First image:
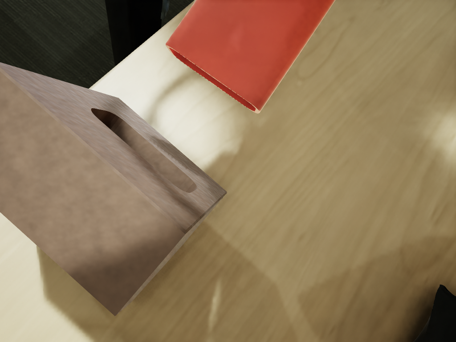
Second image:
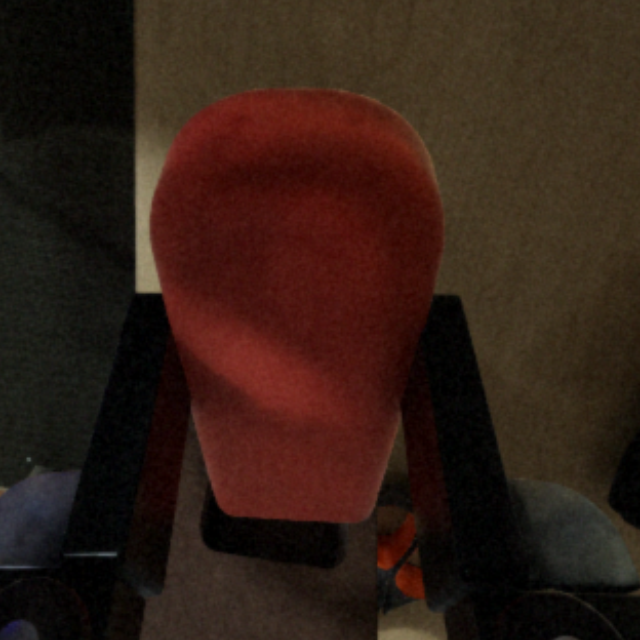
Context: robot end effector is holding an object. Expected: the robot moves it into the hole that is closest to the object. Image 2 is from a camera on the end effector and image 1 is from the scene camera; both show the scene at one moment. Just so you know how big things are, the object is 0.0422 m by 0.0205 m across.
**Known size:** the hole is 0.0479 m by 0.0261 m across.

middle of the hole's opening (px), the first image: (146, 149)
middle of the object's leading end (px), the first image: (212, 81)
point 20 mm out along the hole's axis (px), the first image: (179, 109)
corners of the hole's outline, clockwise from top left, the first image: (83, 106), (114, 112), (200, 187), (185, 195)
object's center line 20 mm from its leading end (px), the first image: (243, 37)
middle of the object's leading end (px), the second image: (294, 479)
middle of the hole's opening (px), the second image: (276, 513)
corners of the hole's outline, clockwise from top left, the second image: (211, 461), (350, 481), (347, 572), (194, 548)
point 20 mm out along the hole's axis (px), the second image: (280, 500)
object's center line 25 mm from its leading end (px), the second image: (295, 442)
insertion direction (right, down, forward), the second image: [-0.06, 0.61, 0.79]
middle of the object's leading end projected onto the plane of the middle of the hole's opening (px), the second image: (284, 505)
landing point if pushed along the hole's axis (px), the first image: (154, 154)
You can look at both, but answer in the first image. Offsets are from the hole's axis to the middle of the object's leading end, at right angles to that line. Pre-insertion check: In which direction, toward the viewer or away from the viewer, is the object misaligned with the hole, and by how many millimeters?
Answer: Away from the viewer, 2.0 mm
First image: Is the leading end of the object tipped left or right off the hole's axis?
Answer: right
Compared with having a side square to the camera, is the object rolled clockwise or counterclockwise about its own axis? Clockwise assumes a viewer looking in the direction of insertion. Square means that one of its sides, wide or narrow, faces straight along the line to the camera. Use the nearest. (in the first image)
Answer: clockwise
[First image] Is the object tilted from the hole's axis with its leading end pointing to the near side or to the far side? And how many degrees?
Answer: 6° to the near side
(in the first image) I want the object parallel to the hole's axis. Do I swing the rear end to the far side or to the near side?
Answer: near side
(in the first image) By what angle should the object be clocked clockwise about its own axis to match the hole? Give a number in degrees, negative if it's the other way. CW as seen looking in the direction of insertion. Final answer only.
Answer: +4
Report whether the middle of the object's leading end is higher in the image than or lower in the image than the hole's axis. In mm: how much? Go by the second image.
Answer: 2.4 mm higher
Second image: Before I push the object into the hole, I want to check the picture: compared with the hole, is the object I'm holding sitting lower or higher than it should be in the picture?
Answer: higher
